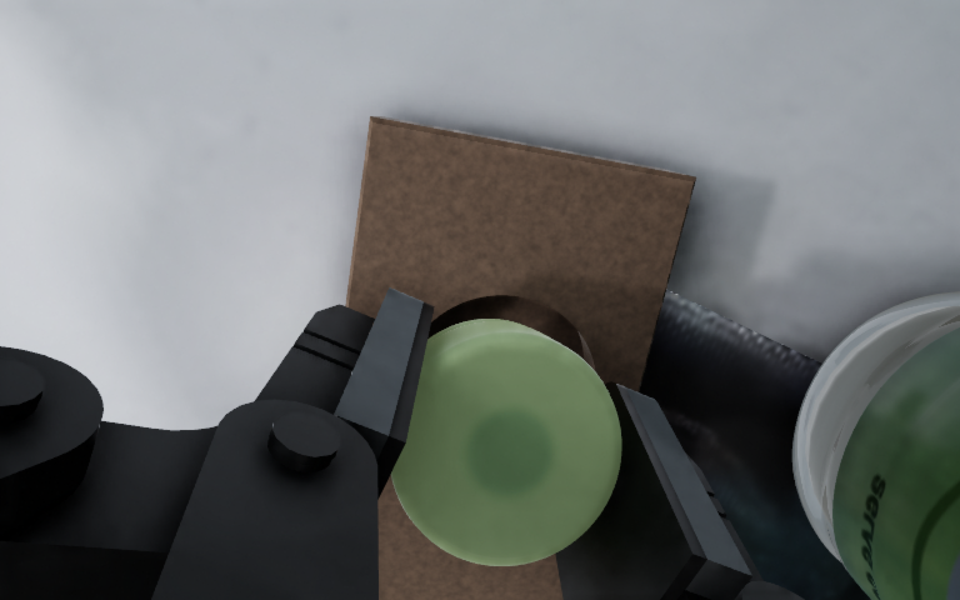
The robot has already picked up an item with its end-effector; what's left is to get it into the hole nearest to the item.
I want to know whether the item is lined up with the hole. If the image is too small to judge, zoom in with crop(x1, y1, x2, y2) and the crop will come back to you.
crop(280, 210, 670, 600)
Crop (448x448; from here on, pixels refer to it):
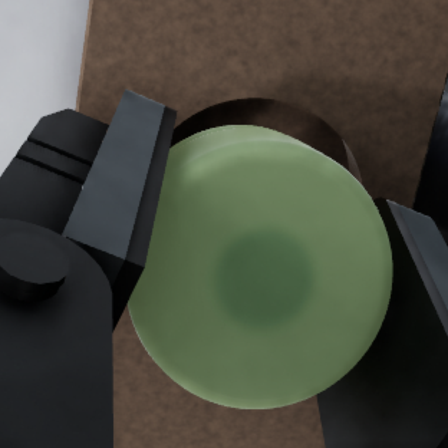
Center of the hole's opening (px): (252, 205)
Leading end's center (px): (238, 239)
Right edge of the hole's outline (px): (362, 187)
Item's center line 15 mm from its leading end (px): (259, 271)
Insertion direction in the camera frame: [-0.05, -0.28, 0.96]
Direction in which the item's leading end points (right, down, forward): [-0.14, -0.05, 0.99]
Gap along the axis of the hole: 19.0 mm
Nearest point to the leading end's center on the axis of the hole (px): (263, 266)
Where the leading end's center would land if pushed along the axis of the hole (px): (231, 182)
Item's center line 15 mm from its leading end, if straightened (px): (246, 302)
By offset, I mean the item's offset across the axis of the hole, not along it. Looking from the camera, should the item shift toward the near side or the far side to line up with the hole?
Far side
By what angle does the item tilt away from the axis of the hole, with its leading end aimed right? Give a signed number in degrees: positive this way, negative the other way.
-7
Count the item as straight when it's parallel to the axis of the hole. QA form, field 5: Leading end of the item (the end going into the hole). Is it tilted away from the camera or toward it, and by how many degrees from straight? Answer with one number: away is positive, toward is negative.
12°
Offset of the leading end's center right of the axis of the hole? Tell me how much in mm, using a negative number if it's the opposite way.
-2.6
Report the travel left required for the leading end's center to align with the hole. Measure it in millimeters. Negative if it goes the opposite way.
-2.6
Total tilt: 14°
